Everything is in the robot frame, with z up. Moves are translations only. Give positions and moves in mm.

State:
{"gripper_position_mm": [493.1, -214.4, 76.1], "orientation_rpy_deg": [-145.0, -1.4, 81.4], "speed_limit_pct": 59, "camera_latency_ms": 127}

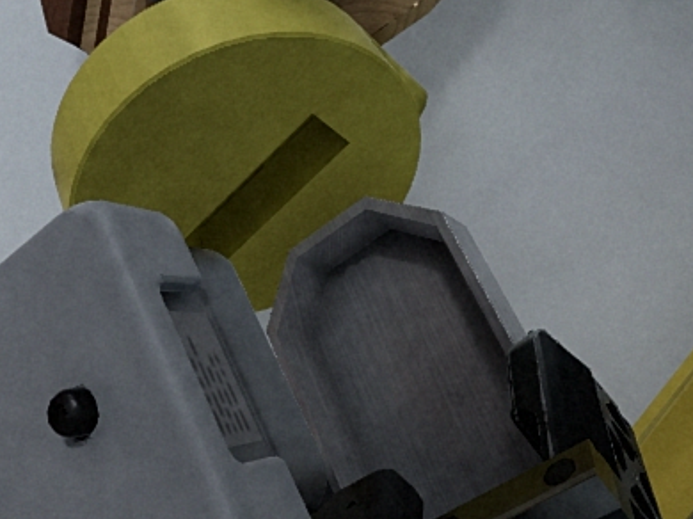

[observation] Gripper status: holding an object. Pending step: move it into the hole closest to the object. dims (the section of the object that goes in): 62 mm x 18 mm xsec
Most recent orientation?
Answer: [-145.0, -1.4, 81.4]
